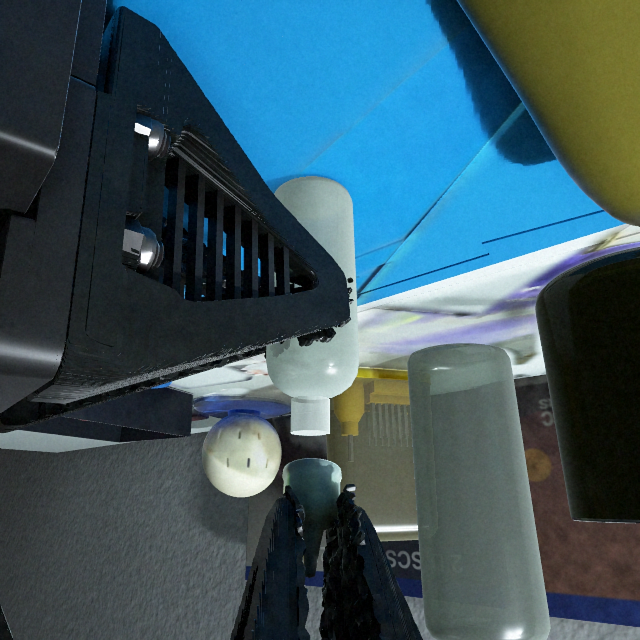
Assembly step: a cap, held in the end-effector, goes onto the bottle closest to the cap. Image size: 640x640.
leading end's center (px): [312, 471]
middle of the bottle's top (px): [310, 433]
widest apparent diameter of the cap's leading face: 59 px
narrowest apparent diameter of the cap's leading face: 27 px
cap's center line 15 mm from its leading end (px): [311, 533]
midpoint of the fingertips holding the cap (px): [313, 504]
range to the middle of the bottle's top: 13.5 cm
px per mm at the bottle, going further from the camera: 0.5
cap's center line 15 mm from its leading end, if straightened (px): [312, 537]
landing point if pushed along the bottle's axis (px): [312, 429]

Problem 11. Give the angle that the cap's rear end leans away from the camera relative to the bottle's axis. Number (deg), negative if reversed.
-22

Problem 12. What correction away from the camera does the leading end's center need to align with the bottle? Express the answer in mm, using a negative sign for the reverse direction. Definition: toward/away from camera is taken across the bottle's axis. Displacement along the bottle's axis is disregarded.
7.1
